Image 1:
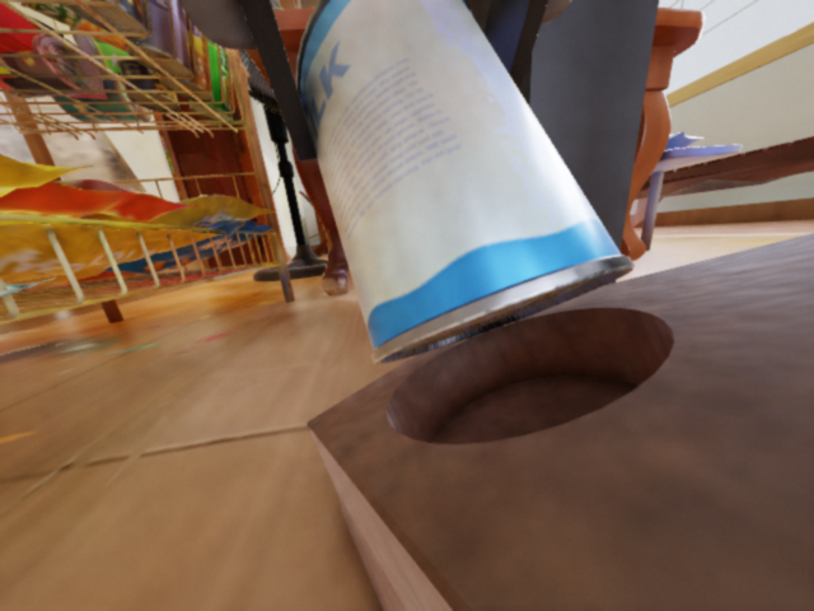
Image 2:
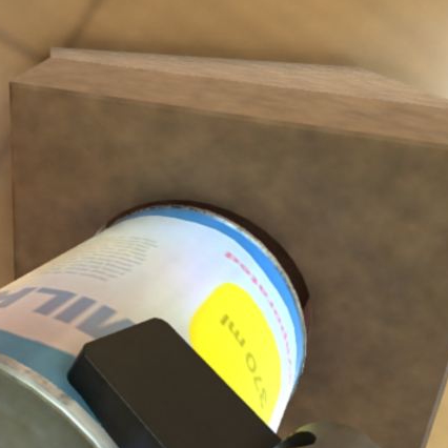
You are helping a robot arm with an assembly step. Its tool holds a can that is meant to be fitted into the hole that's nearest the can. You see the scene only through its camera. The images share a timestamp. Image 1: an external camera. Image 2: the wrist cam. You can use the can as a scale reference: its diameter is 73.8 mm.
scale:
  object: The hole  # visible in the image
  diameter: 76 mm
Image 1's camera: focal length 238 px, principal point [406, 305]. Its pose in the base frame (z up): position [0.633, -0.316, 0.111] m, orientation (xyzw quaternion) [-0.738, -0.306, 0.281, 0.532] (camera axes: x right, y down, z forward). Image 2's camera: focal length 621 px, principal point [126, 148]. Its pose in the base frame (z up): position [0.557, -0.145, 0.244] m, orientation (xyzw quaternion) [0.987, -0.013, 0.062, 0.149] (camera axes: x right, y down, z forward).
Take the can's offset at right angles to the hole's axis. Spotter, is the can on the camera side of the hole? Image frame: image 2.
Yes

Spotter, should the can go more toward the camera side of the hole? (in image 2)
No

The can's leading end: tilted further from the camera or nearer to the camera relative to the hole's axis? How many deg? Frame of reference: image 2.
Further, 10.3°

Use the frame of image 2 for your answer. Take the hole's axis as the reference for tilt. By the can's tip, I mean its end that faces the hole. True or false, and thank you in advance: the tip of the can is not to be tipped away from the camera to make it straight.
True

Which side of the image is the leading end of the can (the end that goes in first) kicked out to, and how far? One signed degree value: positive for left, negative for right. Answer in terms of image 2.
-11.1°

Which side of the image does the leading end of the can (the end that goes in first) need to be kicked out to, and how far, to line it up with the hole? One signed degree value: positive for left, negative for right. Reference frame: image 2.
11.1°

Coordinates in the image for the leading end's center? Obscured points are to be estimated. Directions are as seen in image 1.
[487, 326]

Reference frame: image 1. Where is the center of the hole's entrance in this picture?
[498, 357]

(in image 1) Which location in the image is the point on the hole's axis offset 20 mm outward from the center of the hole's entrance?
[471, 299]

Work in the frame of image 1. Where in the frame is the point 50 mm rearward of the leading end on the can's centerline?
[432, 199]

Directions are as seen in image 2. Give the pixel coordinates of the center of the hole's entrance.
[188, 306]

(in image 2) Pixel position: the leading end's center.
[182, 322]

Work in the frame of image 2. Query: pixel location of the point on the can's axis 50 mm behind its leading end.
[109, 405]

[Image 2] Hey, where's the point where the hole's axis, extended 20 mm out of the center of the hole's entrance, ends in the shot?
[174, 347]

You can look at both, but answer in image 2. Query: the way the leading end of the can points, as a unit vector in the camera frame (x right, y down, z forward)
[0.42, -0.14, 0.90]

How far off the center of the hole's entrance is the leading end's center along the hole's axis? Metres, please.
0.0101 m

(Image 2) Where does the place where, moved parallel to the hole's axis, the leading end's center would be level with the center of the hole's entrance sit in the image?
[189, 303]

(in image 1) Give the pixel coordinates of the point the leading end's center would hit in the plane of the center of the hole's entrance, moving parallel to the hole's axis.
[500, 355]
